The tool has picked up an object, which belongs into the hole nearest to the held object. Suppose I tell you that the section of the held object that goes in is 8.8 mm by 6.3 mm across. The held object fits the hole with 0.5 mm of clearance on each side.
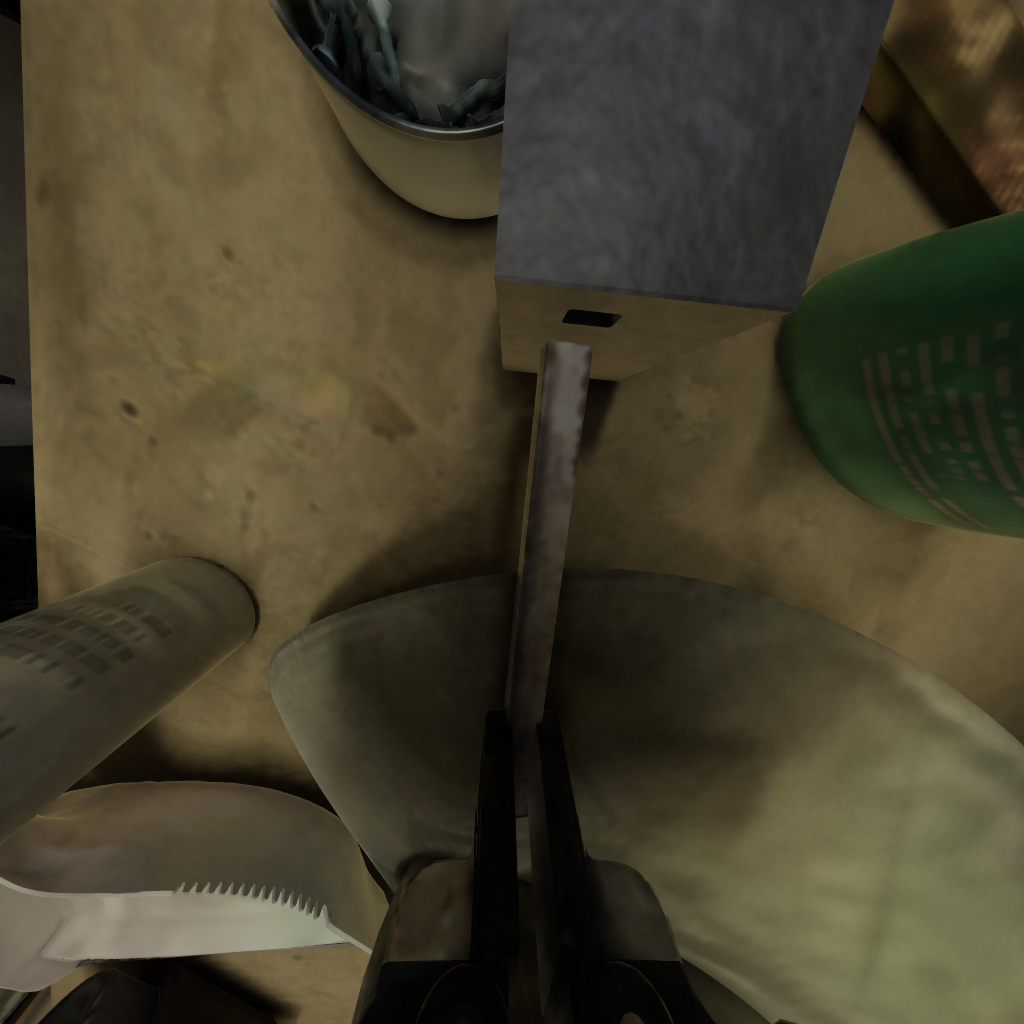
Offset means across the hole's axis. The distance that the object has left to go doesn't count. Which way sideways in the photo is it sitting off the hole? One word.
left
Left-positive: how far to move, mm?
-3.9 mm
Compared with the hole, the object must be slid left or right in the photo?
Right
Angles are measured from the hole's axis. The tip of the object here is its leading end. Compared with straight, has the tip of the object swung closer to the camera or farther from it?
farther
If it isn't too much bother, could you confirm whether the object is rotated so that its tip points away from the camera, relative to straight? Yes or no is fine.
Yes
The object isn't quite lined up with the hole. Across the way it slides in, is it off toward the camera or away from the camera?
toward
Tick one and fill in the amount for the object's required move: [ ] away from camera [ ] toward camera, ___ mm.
Away from camera, 1.6 mm
